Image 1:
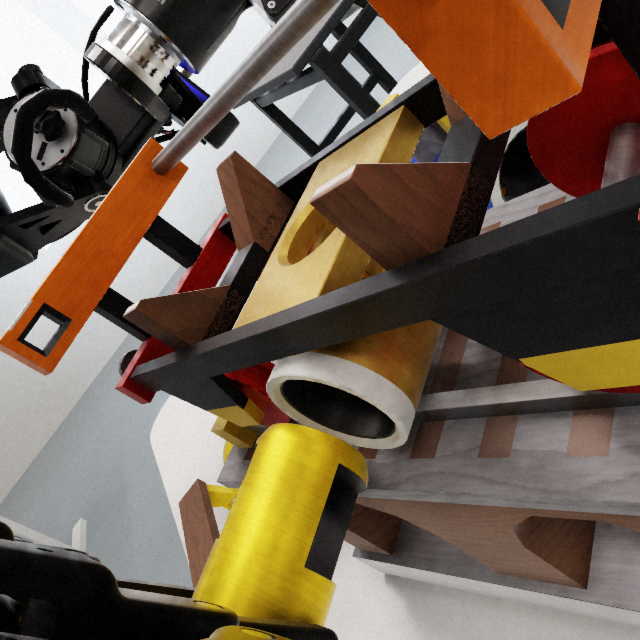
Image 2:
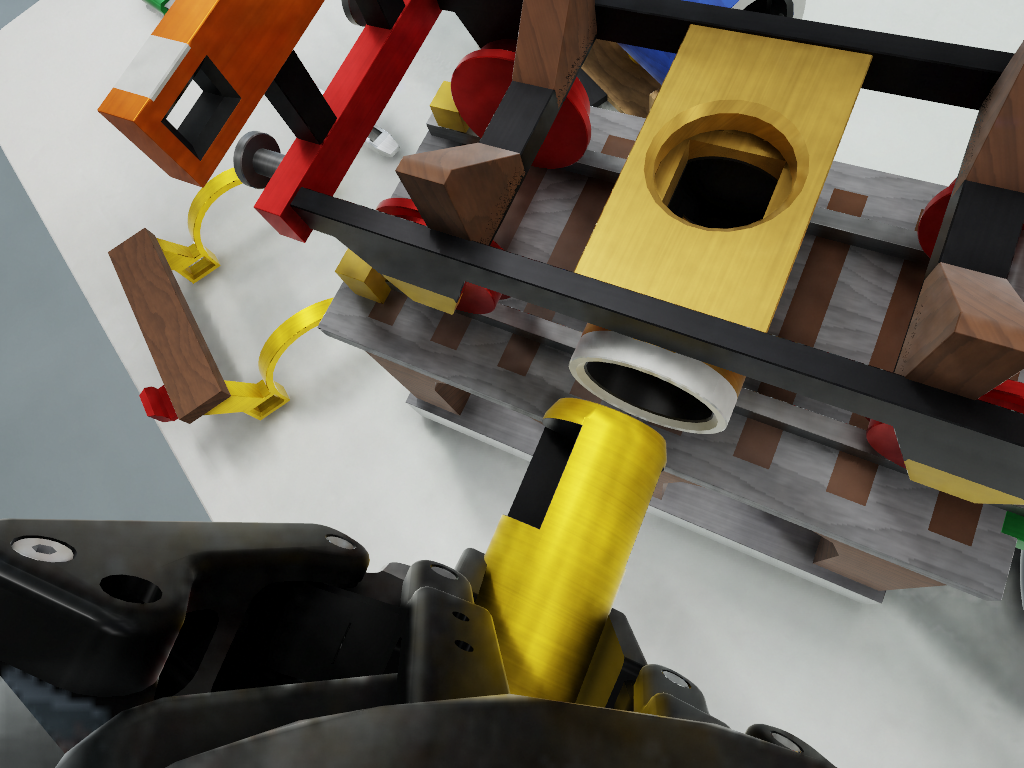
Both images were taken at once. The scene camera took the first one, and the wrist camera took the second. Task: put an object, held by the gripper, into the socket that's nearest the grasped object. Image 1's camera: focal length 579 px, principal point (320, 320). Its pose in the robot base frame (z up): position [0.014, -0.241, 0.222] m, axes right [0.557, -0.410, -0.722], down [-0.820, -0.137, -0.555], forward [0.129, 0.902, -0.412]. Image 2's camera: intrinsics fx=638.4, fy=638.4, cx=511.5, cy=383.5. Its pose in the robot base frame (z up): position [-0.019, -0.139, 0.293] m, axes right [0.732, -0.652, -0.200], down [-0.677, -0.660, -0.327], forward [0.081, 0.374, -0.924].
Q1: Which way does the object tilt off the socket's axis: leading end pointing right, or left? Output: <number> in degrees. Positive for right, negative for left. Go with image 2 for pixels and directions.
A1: -1

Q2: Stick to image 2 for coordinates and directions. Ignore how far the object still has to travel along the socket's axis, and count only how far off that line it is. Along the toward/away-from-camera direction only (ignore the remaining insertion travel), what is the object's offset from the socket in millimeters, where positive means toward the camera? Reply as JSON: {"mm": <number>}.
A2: {"mm": -2.8}

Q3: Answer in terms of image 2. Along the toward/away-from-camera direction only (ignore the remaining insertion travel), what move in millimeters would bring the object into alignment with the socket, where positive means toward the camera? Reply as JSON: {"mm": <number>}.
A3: {"mm": 2.8}
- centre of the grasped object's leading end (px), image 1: (317, 446)
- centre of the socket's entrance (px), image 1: (334, 413)
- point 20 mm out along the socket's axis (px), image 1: (308, 482)
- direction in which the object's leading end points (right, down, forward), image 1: [0.33, -0.81, 0.48]
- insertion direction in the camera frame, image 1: [0.34, -0.82, 0.46]
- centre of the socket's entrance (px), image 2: (644, 396)
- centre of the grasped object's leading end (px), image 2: (611, 422)
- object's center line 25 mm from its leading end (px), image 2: (573, 515)
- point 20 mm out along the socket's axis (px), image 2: (613, 470)
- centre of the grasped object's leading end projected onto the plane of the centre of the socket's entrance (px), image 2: (624, 391)
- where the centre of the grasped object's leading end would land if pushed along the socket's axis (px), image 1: (327, 418)

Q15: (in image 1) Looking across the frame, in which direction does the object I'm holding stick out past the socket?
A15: To the left.

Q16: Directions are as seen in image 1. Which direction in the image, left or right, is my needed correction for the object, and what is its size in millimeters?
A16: Right, 1.2 mm

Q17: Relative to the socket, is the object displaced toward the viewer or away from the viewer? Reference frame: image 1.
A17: Away from the viewer
